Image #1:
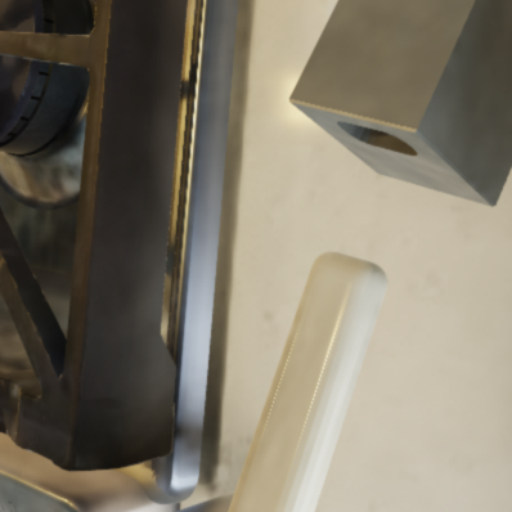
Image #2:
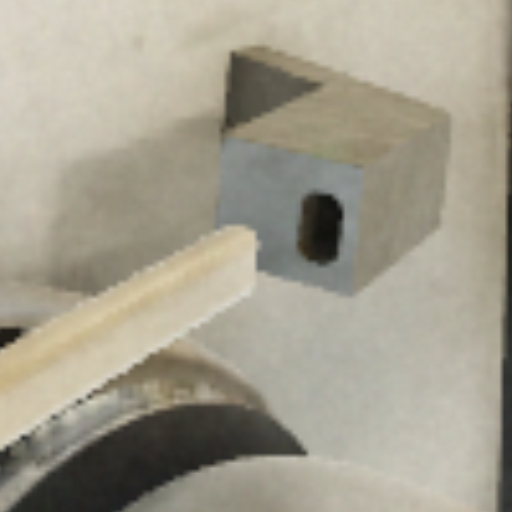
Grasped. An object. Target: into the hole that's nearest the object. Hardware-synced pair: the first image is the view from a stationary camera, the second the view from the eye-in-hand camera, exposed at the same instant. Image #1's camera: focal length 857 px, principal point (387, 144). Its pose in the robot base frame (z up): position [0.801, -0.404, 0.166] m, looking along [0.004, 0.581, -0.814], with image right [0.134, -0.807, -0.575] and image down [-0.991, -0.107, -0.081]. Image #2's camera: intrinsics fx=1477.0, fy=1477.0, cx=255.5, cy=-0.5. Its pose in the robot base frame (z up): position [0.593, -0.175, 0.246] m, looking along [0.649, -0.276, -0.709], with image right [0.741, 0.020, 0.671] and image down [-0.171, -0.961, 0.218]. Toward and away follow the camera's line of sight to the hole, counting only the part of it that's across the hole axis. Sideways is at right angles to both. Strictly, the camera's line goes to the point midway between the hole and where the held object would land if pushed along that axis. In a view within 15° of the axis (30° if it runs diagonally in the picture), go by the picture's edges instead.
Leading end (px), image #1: (355, 257)
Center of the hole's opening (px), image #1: (376, 138)
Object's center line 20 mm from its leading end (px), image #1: (321, 364)
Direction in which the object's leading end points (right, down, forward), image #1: [0.30, -0.94, 0.17]
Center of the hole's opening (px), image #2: (319, 228)
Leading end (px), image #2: (246, 255)
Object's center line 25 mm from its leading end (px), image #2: (172, 296)
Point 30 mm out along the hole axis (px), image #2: (257, 269)
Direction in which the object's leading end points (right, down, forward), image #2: [0.56, -0.18, 0.81]
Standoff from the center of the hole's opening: 20.9 mm
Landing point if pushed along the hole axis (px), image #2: (289, 227)
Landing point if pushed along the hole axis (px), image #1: (401, 156)
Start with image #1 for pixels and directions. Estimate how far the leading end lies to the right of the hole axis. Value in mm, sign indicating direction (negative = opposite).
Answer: +5.5
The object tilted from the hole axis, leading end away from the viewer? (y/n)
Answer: No
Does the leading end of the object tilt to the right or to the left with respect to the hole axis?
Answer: Left
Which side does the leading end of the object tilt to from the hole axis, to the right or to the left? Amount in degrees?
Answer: 7.0° left
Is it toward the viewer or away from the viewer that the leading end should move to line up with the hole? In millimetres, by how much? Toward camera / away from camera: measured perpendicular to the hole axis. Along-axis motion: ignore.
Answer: 4.8 mm toward
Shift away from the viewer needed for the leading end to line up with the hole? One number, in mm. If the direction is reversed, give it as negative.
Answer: -4.8
